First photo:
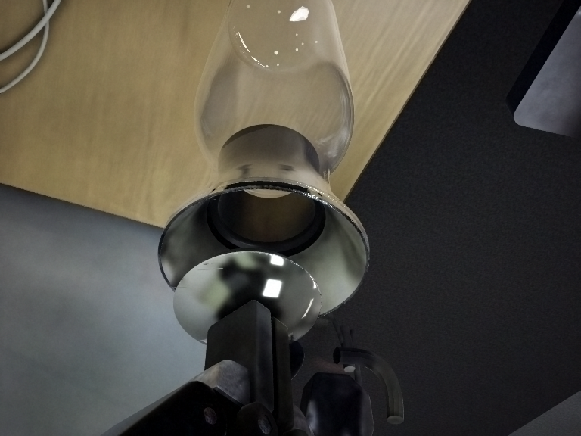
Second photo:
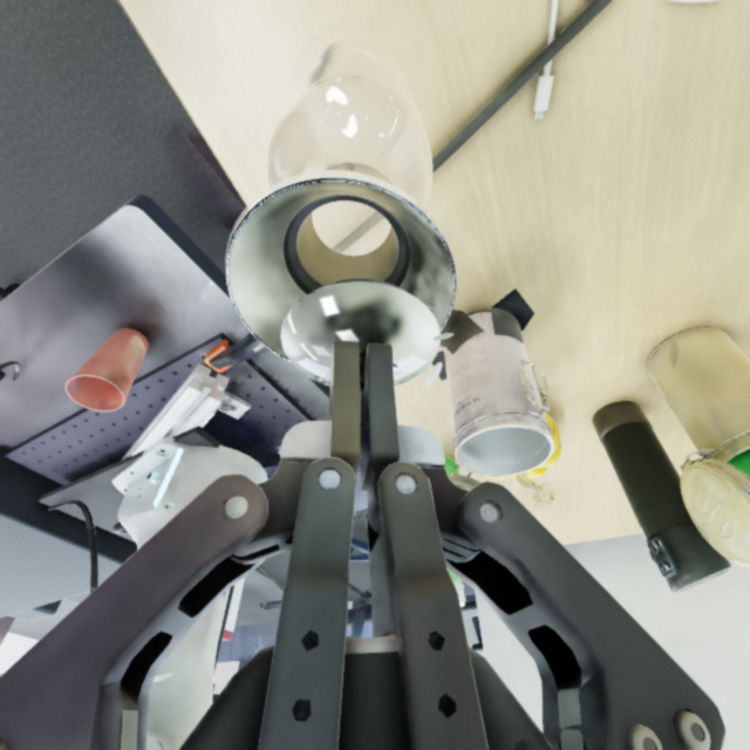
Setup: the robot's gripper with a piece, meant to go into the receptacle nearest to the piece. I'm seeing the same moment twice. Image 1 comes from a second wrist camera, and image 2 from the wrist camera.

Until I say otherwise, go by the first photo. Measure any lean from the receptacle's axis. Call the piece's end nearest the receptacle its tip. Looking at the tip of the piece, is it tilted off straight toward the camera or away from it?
Away
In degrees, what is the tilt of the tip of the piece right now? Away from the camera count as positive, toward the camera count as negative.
+5.6°
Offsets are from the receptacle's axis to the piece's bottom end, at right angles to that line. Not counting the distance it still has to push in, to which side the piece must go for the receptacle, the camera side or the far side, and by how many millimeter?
To the far side, 6.0 mm.
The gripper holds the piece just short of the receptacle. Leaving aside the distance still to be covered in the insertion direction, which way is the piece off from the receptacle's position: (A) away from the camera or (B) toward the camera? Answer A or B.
B
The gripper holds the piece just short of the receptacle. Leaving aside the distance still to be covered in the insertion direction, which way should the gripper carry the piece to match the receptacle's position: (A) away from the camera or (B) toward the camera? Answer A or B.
A
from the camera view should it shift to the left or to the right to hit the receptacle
to the right
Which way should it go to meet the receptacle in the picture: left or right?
Right
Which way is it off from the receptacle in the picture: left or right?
Left
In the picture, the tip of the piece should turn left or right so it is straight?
right
